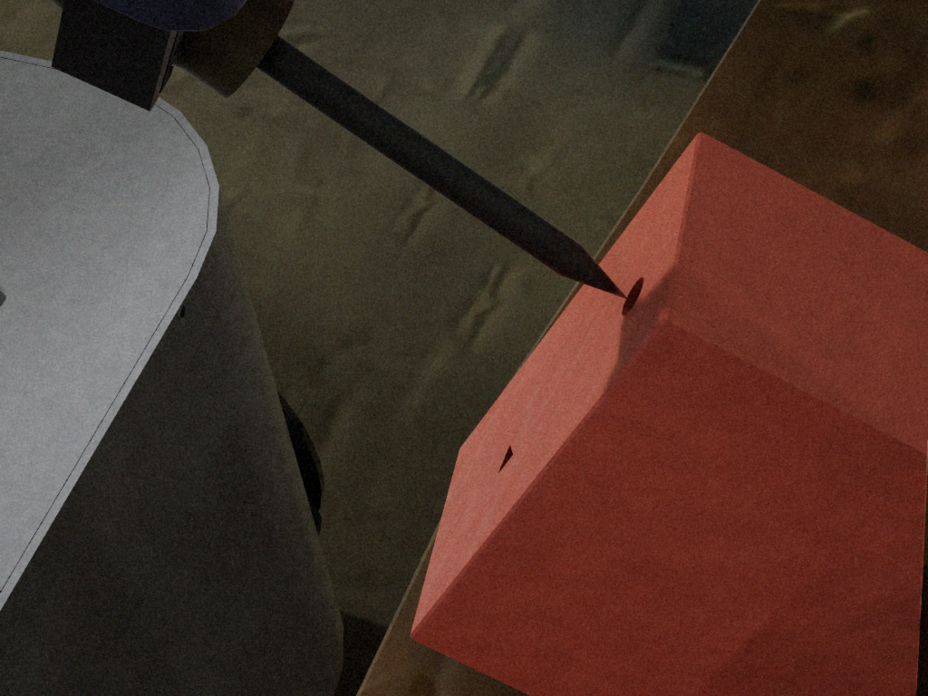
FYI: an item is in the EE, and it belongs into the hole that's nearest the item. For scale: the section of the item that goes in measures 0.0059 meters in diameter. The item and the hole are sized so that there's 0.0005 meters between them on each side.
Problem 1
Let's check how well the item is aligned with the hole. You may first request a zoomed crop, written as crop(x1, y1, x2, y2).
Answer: crop(480, 180, 690, 390)
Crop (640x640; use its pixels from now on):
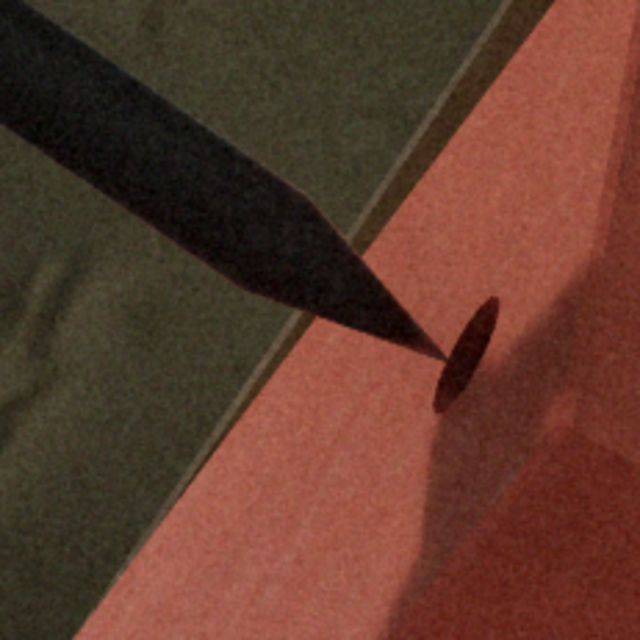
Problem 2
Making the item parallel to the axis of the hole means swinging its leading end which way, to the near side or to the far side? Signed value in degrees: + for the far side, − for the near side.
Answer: -7
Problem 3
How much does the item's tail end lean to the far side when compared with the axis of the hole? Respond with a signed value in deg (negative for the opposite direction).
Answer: -7
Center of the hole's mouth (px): [466, 355]
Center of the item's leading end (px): [454, 365]
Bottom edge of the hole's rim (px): [435, 414]
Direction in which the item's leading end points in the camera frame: [0.80, 0.53, 0.29]
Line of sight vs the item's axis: 70°
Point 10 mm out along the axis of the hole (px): [299, 268]
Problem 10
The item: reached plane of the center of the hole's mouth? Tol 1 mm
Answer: Yes
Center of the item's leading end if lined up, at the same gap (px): [460, 352]
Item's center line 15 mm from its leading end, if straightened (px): [202, 235]
